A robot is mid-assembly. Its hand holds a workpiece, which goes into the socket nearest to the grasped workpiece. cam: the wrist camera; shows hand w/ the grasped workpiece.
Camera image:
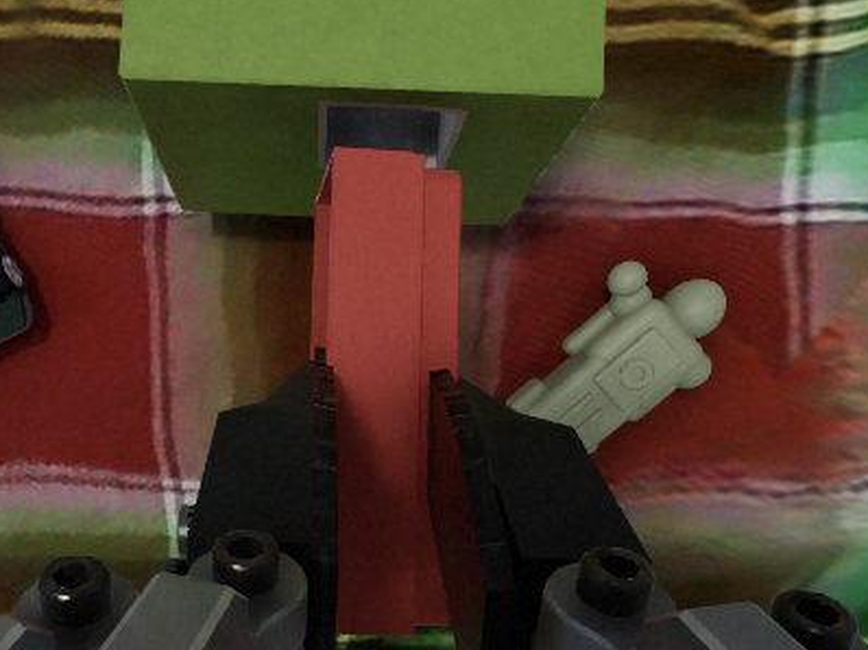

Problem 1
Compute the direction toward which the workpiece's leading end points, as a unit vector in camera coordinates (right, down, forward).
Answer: [0.04, -0.99, 0.10]

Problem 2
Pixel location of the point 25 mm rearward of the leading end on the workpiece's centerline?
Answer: [379, 340]

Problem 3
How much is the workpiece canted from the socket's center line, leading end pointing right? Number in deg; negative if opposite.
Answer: -1.2

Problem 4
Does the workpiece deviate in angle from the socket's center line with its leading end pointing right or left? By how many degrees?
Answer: 1.2° left

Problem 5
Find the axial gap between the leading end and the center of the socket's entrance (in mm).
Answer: 10.6

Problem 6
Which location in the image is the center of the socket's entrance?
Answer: [386, 140]

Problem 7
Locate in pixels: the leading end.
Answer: [384, 180]

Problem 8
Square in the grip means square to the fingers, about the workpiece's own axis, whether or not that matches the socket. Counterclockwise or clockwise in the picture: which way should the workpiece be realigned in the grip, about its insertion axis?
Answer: counterclockwise

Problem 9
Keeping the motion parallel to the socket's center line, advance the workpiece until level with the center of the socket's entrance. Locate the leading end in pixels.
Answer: [387, 114]

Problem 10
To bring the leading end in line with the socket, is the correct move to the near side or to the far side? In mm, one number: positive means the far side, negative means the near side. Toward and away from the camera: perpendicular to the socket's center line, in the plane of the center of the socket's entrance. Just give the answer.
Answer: +10.0

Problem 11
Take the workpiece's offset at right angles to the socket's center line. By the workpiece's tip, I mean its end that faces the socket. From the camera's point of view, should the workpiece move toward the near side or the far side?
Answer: Toward the far side.

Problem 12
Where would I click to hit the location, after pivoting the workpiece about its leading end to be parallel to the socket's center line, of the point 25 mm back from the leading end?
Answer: [376, 340]

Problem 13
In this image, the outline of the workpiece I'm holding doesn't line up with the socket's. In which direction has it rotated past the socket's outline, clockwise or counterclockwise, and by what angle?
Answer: Clockwise, 6.1°.

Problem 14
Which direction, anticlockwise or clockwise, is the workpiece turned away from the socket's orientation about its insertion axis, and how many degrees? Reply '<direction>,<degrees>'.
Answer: clockwise,6.1

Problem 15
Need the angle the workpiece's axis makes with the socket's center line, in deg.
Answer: 1.3
